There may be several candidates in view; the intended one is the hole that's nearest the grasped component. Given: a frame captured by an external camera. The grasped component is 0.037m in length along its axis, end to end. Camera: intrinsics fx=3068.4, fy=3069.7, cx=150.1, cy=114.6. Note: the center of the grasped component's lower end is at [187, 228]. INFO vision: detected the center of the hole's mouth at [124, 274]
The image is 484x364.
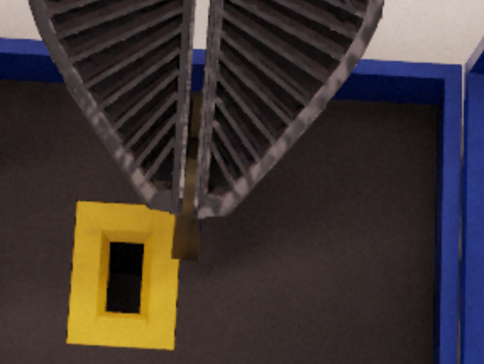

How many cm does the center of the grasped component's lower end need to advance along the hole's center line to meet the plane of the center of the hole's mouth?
1.82 cm
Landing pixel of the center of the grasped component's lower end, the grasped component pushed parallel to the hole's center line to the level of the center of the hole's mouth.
[184, 271]
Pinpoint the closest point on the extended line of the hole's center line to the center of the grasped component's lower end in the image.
[125, 231]
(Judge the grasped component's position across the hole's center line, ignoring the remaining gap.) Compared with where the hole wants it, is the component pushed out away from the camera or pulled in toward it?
Pushed out
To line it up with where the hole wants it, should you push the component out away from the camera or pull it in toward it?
Pull in
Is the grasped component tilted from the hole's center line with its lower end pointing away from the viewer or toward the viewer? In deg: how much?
4° toward
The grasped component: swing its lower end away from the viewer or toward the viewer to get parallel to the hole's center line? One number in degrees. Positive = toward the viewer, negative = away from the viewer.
-4
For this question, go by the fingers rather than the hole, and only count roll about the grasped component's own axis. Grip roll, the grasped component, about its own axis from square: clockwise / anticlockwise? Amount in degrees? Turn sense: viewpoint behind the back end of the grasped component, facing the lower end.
1° clockwise
